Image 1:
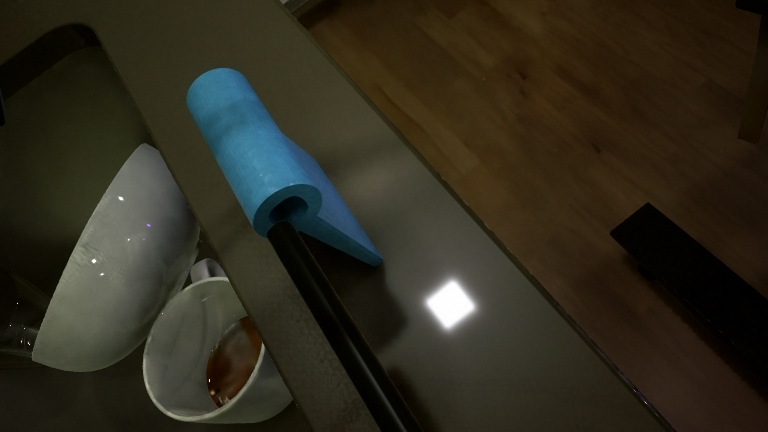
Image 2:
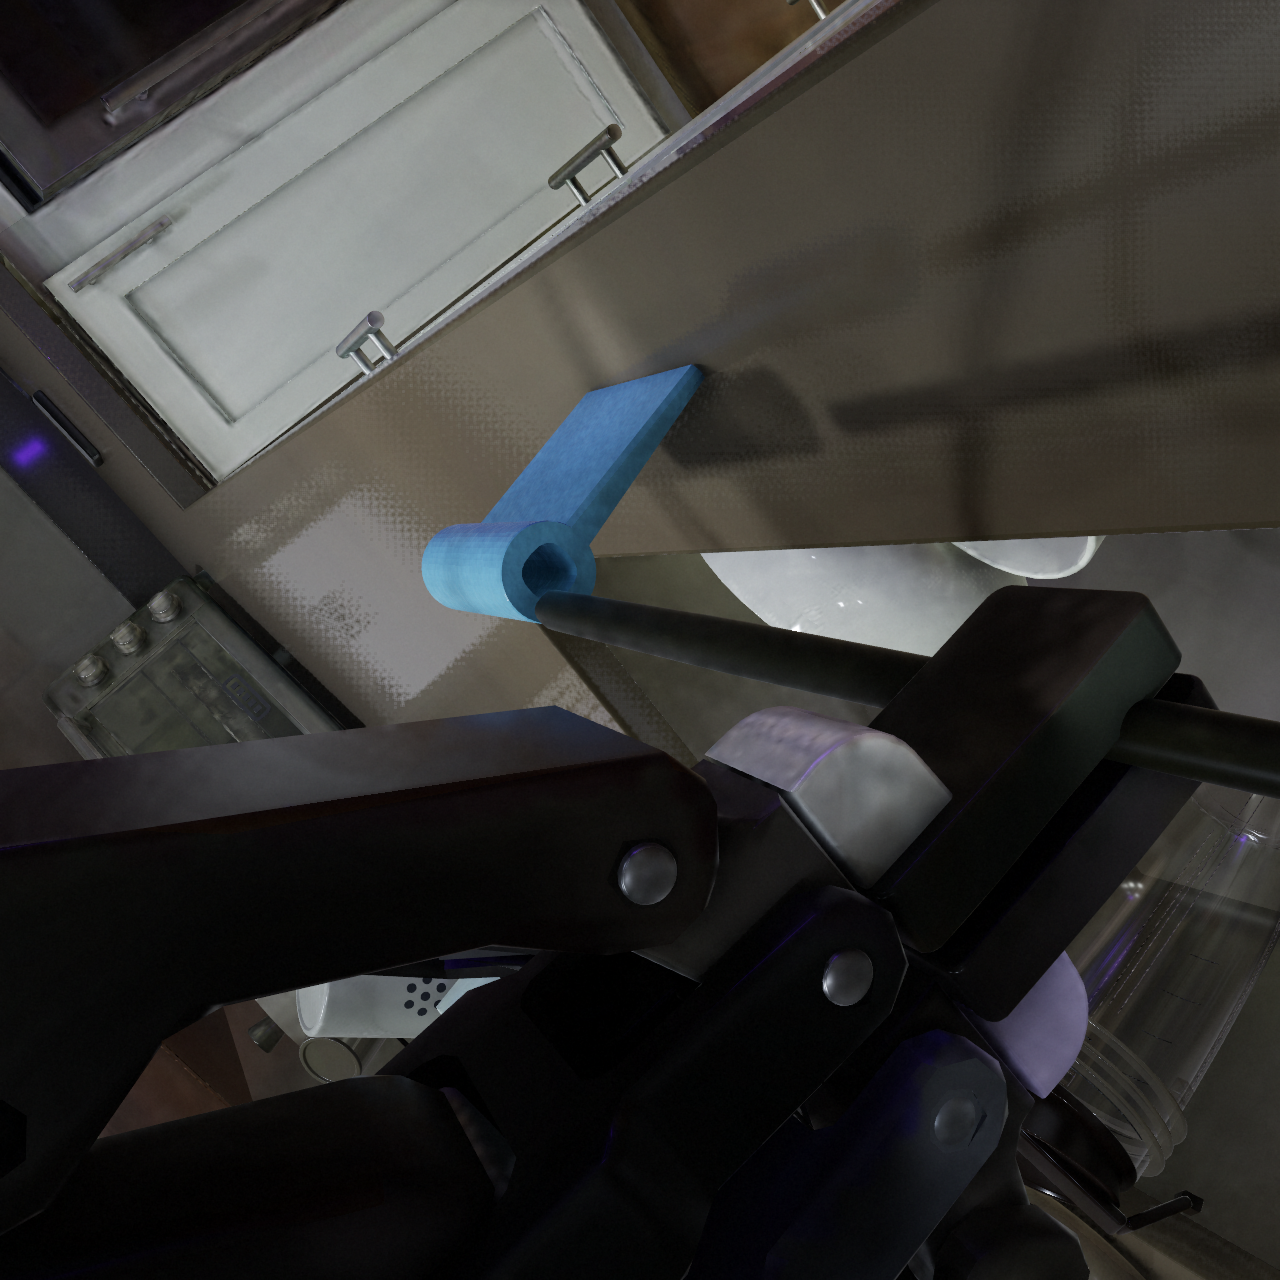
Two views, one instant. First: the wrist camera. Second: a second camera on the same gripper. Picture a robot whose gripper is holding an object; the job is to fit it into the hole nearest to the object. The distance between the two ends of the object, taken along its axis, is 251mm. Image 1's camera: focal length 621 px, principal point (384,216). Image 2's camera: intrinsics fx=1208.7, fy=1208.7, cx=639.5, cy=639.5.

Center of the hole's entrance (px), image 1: (288,212)
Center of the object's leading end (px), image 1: (278,229)
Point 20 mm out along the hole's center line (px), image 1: (317,260)
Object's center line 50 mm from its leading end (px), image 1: (362,366)
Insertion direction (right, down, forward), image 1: [-0.49, -0.68, 0.54]
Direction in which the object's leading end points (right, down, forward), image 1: [-0.50, -0.64, 0.59]
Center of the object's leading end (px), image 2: (551,609)
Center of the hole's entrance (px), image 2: (549,572)
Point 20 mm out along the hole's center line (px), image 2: (586,574)
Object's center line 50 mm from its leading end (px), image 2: (642,628)
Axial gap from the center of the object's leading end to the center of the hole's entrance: 9 mm
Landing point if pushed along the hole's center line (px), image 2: (536,607)
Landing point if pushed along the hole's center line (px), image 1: (267,208)
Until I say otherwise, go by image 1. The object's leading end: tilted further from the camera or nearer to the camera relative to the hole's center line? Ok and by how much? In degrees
Further, 3.5°
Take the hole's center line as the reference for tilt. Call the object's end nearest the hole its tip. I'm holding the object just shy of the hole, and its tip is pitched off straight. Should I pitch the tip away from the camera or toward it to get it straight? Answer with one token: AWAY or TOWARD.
TOWARD
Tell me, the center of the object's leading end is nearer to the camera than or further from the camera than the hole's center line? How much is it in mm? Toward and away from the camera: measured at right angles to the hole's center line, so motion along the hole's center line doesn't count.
Nearer, 7 mm
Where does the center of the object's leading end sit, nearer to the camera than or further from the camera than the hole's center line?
Nearer
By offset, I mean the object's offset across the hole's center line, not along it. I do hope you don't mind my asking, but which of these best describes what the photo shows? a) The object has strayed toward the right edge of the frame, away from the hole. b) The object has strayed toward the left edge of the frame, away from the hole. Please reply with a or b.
b
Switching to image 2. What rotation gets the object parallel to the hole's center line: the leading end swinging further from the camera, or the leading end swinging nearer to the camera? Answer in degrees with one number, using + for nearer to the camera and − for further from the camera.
3.4
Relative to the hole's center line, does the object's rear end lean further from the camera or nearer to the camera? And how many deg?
Nearer, 3.4°
